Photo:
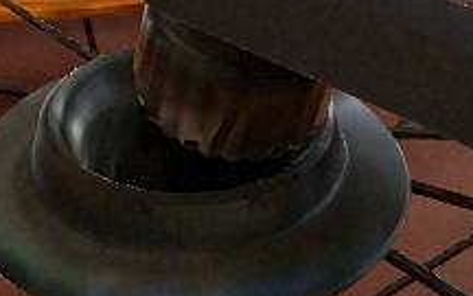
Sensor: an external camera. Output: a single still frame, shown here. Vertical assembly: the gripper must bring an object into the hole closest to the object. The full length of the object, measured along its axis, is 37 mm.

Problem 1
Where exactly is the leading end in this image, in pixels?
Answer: (227, 99)

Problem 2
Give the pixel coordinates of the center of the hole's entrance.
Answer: (188, 106)

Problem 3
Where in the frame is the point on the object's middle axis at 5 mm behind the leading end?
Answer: (235, 68)

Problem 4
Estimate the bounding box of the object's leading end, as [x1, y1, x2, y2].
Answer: [134, 40, 317, 168]

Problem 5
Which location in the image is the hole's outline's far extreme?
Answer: (191, 42)

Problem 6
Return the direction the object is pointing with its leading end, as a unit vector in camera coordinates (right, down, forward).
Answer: [-0.20, 0.71, 0.68]

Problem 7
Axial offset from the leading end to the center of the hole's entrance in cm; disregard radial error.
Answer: 0.41 cm

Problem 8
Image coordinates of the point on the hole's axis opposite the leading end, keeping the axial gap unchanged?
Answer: (188, 79)

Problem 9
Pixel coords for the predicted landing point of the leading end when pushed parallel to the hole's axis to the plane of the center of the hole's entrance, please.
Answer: (227, 127)

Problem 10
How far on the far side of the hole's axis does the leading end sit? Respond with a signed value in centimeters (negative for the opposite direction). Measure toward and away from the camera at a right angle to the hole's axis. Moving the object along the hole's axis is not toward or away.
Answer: -0.47

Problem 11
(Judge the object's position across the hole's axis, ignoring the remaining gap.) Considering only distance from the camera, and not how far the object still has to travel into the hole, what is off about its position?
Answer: It is too close to the camera

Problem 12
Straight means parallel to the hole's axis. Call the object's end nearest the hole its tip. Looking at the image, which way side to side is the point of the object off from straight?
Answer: Left

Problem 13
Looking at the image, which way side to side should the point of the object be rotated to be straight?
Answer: Right

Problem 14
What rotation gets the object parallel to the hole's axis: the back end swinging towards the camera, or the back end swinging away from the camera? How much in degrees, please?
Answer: away, 10°

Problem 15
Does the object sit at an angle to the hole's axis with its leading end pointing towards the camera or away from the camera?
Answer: away
